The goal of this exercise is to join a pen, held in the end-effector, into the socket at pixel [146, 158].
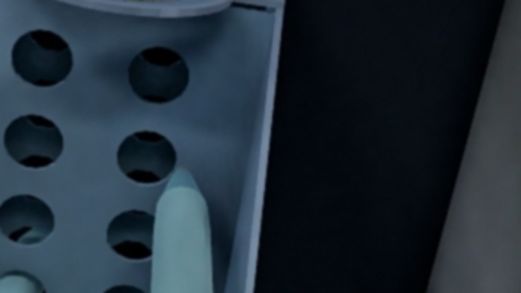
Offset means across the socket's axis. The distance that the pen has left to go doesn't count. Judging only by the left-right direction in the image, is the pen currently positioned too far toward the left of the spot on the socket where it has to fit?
No
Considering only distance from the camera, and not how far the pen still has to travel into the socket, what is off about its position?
It is too far from the camera
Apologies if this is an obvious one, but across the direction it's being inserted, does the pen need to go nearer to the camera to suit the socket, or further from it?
nearer
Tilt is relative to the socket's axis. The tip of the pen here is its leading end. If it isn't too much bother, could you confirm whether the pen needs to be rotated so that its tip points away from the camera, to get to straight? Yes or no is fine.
Yes
